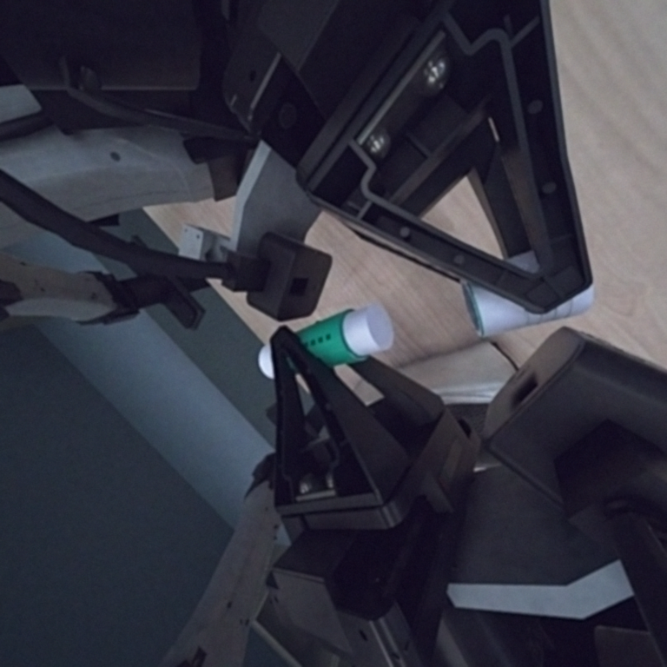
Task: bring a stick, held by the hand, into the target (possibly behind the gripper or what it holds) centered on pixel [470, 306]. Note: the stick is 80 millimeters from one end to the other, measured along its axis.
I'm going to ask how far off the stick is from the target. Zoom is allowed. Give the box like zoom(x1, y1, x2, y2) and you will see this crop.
zoom(270, 160, 560, 450)
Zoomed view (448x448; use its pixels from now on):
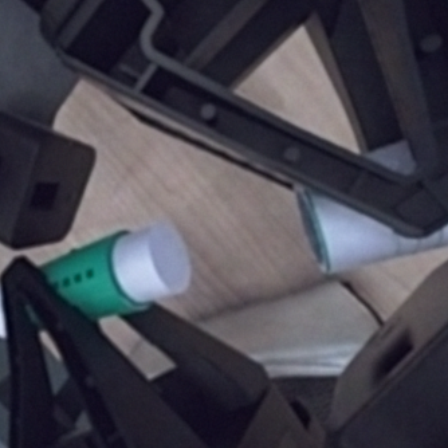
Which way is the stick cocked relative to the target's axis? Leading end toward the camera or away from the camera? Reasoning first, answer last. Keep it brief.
If it were straight, the stick would be seen about 104° from end-on
It's seen about 118° from end-on
Its tail end leans 118 - 104 = 14° away from the camera, so its leading end points toward the camera
Final answer: Toward
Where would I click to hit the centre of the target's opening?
(309, 226)
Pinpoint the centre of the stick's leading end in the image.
(170, 256)
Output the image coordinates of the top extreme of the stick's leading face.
(159, 221)
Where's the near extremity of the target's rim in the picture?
(315, 225)
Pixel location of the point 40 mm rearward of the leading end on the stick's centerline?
(71, 289)
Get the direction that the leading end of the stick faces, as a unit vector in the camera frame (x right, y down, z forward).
[0.72, -0.26, -0.65]
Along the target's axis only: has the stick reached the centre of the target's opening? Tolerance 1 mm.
No
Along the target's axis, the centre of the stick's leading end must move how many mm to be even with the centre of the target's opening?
33.2 mm
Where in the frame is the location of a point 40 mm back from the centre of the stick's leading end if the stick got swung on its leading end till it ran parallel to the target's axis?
(51, 292)
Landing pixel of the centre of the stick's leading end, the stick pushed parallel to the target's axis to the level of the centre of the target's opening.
(311, 214)
